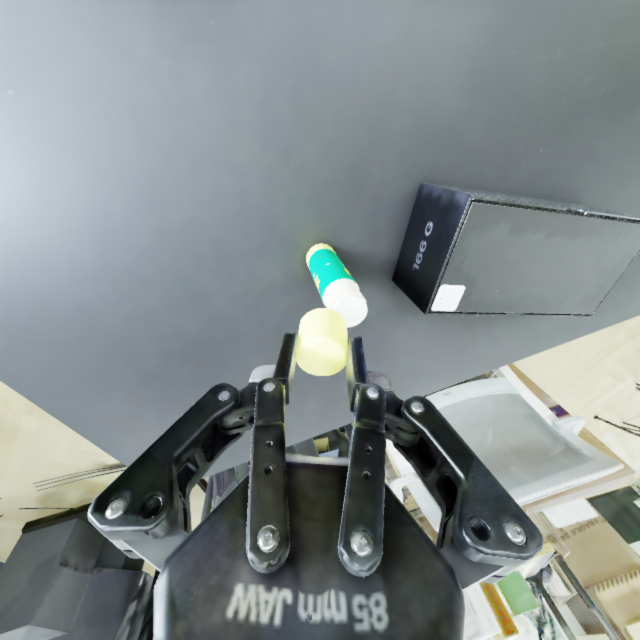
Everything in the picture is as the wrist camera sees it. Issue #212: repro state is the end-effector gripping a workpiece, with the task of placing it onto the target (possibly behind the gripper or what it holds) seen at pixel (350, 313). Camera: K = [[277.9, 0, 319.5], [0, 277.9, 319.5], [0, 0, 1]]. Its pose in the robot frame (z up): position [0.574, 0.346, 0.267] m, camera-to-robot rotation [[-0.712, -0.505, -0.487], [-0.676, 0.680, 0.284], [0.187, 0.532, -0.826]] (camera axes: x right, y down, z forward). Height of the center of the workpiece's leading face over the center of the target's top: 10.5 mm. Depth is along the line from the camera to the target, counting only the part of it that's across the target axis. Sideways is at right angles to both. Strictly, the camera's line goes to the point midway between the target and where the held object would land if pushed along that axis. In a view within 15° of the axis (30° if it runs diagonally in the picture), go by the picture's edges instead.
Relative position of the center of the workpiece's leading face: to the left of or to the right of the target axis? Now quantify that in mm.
21 mm left
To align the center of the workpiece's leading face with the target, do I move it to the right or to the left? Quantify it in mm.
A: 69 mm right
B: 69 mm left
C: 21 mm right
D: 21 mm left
C
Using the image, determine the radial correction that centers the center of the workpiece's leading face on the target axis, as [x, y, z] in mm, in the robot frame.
[-14.0, -16.4, 0.0]
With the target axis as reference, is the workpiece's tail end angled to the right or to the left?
Left
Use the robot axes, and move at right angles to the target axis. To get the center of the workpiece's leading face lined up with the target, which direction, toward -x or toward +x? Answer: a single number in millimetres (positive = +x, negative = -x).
-14
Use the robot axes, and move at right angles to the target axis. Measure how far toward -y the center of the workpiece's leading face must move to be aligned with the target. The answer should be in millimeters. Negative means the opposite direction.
+16
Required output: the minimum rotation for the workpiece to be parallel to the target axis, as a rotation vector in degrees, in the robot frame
[12, -7, 0]
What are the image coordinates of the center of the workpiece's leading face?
(323, 327)
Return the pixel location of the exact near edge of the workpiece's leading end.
(314, 309)
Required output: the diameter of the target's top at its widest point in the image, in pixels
36
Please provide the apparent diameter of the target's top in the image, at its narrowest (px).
29
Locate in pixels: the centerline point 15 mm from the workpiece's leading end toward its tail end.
(322, 342)
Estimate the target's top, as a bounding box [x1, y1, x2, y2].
[332, 297, 368, 327]
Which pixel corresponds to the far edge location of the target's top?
(356, 326)
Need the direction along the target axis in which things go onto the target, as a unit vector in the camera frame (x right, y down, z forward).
[-0.19, -0.53, 0.83]
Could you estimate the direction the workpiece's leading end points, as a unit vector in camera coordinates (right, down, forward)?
[0.04, -0.60, 0.80]
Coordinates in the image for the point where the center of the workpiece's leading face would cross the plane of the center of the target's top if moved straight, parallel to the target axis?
(320, 318)
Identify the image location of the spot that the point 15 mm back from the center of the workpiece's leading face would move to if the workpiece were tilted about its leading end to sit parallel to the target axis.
(328, 341)
